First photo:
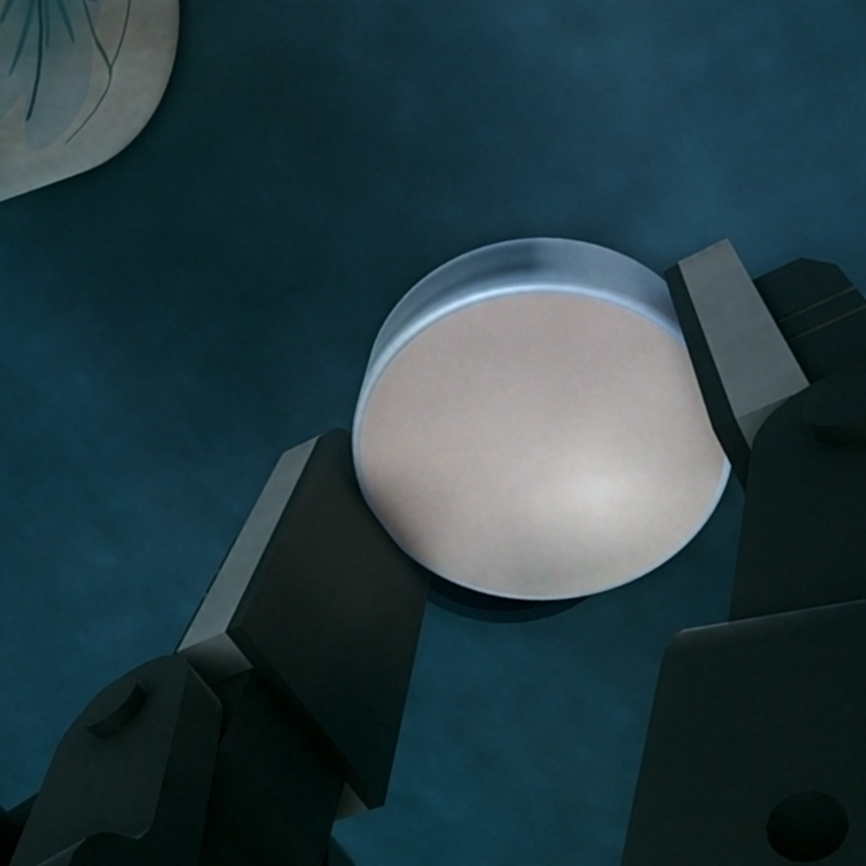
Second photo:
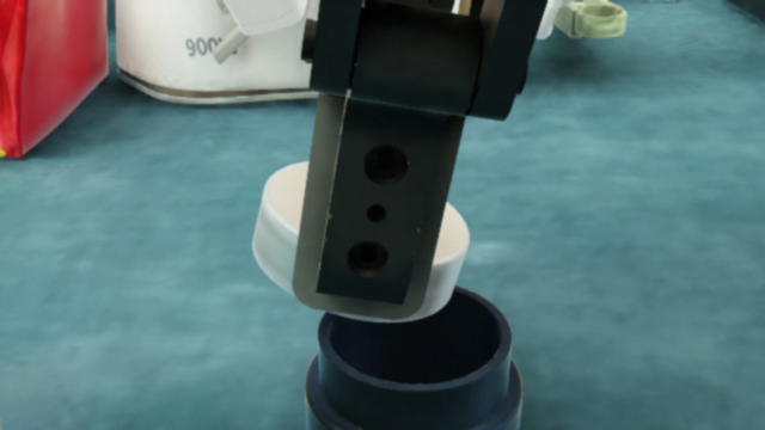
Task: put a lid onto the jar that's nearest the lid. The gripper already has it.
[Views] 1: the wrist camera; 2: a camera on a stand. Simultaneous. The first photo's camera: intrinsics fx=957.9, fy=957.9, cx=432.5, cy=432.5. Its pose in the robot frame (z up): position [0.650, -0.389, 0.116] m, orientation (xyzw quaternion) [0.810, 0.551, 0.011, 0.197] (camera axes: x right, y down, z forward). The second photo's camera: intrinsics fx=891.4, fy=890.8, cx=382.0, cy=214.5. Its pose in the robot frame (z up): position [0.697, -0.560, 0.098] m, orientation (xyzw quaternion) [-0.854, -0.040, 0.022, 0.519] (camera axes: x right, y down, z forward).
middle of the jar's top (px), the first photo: (494, 502)
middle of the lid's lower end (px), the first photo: (537, 401)
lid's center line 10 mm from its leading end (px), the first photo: (539, 449)
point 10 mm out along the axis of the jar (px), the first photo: (482, 535)
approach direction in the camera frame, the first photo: [0.20, -0.33, 0.92]
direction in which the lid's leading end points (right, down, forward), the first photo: [0.07, -0.53, 0.84]
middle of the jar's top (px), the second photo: (414, 329)
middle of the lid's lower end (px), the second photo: (354, 261)
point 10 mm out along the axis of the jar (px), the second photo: (415, 283)
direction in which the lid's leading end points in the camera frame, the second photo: [-0.25, 0.86, 0.44]
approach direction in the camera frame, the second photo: [0.00, 0.89, 0.46]
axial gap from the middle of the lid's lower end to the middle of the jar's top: 7.1 mm
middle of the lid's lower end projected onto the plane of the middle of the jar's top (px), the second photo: (354, 292)
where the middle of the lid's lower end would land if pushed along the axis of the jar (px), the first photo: (543, 384)
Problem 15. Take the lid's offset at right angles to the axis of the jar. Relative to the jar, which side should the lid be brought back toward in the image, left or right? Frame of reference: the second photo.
Right
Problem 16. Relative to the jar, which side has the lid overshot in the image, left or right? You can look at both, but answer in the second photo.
Left
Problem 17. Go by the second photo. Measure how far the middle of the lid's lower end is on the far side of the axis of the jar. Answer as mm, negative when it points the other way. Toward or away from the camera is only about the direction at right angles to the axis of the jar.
12.8
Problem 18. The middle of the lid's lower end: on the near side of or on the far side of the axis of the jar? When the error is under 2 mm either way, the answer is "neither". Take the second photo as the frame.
far side
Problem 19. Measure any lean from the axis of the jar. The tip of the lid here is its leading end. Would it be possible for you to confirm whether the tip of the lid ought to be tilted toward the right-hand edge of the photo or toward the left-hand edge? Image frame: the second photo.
It ought to be tilted toward the right-hand edge.
